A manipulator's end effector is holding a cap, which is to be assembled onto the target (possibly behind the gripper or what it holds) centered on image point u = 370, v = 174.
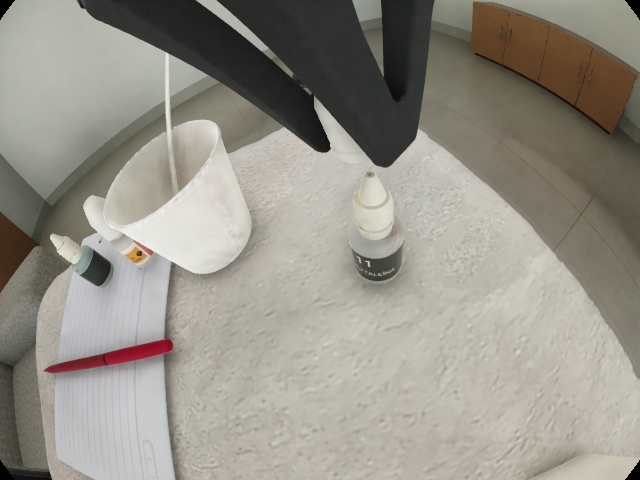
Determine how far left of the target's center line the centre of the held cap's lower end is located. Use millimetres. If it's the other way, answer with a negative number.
0

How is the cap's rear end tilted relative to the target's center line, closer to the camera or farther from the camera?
farther

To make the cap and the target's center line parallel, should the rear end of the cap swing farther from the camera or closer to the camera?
closer

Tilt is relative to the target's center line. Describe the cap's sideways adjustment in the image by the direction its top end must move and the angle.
Right, 12°

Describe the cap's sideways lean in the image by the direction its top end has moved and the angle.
Left, 12°
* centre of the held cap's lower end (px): (367, 142)
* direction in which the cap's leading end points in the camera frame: [0.38, 0.63, 0.68]
